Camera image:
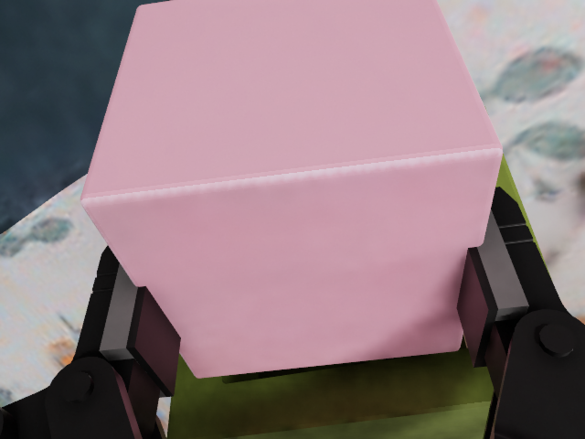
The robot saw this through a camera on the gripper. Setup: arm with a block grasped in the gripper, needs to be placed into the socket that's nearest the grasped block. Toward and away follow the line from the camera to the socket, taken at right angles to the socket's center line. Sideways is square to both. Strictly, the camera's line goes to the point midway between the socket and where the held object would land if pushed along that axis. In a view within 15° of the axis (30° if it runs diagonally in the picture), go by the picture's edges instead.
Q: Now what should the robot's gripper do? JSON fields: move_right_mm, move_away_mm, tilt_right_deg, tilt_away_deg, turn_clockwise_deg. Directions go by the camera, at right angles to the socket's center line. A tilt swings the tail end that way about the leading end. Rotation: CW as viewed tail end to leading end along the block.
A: {"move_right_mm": 3.9, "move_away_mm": 2.8, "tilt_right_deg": -9, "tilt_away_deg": 0, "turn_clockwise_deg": 1}
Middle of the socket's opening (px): [330, 266]
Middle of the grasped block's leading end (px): [316, 265]
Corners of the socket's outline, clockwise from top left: [230, 208], [425, 164], [472, 347], [221, 384]
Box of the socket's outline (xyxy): [221, 164, 472, 384]
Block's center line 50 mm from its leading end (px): [289, 138]
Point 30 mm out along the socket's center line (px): [303, 210]
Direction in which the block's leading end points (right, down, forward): [0.15, 0.63, 0.76]
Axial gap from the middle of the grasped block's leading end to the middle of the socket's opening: 8.1 mm
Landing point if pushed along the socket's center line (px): [323, 278]
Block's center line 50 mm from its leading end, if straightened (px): [256, 153]
